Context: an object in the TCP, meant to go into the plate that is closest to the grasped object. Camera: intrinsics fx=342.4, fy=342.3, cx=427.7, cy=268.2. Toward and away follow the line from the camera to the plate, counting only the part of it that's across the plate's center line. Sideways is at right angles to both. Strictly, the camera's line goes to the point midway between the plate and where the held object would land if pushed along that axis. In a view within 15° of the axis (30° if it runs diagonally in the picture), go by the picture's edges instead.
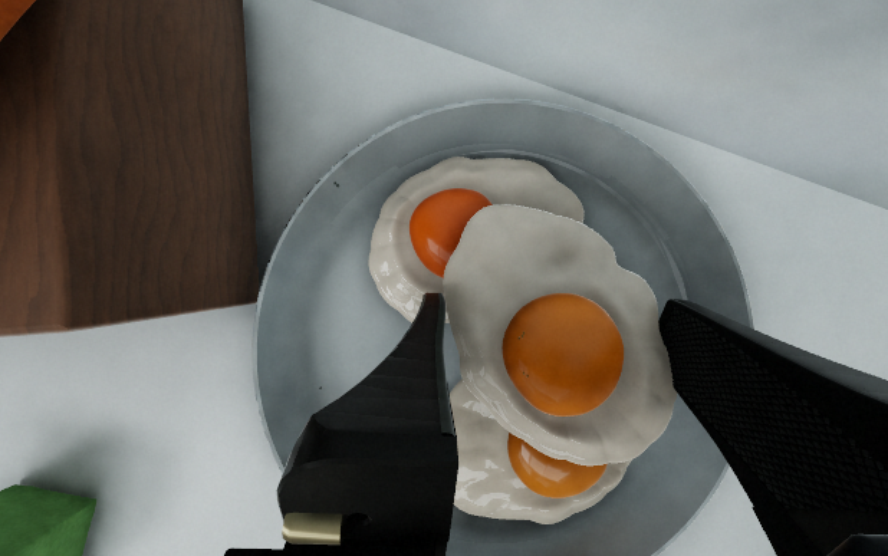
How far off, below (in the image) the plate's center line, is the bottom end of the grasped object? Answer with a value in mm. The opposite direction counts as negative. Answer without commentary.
-13

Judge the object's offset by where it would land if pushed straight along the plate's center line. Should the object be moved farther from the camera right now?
No

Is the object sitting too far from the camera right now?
Yes

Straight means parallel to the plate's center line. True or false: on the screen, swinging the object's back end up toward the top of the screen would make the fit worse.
True

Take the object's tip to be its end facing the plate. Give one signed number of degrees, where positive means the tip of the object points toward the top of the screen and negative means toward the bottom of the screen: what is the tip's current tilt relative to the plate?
-6
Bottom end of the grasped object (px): (555, 330)
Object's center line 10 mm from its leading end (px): (568, 331)
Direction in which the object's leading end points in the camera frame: [-0.05, 0.13, 0.99]
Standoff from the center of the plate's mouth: 5 mm
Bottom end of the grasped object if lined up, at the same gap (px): (512, 351)
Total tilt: 6°
